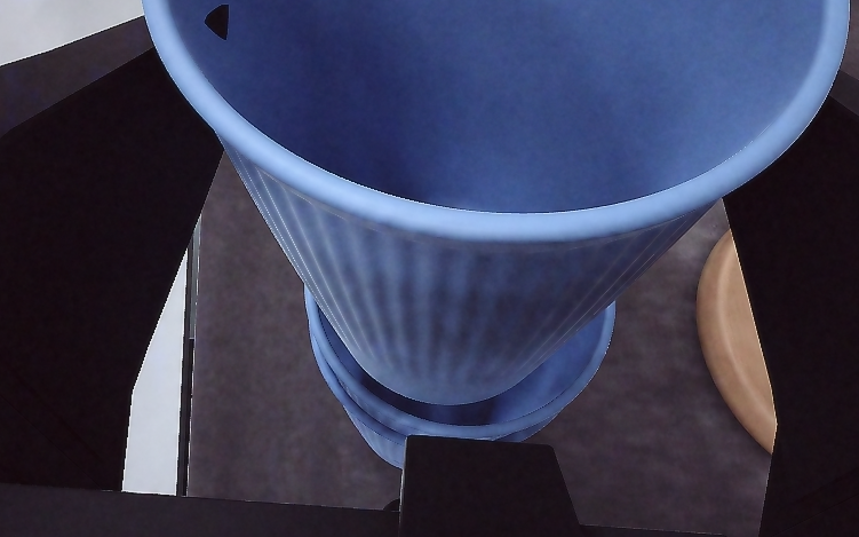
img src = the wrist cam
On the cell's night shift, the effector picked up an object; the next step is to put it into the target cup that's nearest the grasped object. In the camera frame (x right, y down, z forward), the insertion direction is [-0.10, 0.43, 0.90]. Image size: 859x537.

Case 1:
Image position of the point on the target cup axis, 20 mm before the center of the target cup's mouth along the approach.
(474, 244)

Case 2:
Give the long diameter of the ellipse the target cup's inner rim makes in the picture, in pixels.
294 px

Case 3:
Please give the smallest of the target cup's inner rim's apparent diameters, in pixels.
264 px

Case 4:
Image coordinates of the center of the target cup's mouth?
(463, 279)

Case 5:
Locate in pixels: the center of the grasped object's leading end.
(446, 298)

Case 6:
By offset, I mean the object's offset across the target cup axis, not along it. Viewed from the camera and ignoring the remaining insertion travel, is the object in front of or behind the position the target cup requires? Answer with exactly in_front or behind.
in_front

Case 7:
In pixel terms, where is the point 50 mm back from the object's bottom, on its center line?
(461, 191)

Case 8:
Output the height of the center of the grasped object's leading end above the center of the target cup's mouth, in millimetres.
4.4 mm

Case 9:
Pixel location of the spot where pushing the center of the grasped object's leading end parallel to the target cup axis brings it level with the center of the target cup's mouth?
(444, 304)

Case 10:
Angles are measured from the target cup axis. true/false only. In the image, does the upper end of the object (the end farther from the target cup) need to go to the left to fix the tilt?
false

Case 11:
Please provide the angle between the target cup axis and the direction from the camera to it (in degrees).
26°

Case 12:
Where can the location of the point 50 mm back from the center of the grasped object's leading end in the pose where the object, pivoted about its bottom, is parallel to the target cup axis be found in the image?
(476, 194)

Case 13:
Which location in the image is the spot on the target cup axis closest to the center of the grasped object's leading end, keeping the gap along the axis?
(465, 272)
